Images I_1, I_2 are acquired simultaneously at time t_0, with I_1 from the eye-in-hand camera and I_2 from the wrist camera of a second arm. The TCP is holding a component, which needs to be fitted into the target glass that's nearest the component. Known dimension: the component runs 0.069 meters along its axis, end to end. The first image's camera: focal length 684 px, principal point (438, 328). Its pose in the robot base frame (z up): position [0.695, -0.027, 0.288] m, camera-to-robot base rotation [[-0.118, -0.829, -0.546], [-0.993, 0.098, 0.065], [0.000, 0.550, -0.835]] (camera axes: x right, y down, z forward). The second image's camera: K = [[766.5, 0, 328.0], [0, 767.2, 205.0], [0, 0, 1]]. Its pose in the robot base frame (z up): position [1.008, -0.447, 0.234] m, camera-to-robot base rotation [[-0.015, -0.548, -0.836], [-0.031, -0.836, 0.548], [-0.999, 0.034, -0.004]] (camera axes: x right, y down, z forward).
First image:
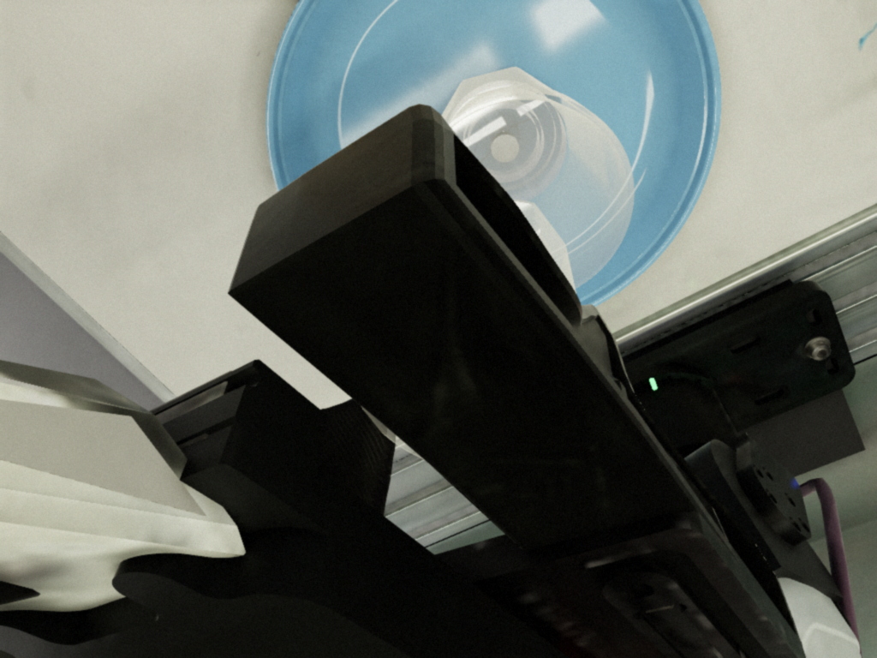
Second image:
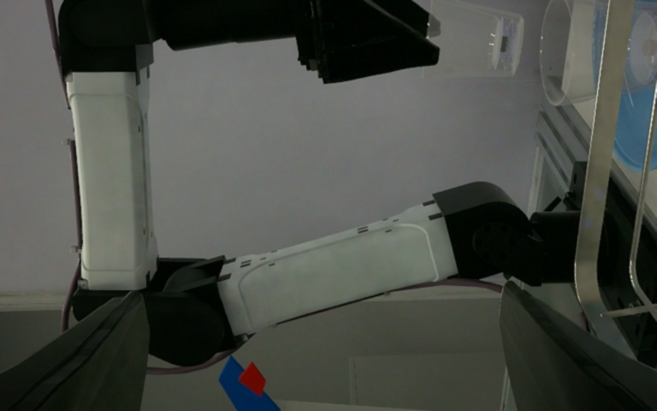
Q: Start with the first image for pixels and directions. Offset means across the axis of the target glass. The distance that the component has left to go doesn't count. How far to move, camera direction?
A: 3.4 mm toward the camera.

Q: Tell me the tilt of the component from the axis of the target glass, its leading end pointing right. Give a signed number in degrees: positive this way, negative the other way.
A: 10

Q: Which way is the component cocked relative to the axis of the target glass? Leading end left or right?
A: Right
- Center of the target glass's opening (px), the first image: (520, 209)
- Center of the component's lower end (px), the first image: (495, 256)
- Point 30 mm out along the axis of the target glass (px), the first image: (529, 246)
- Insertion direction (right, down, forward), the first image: [0.00, -0.55, 0.84]
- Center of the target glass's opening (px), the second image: (555, 50)
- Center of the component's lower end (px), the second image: (517, 45)
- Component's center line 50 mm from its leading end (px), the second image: (451, 39)
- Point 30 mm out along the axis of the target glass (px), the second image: (515, 51)
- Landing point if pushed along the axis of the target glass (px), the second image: (551, 44)
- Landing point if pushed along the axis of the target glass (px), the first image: (491, 224)
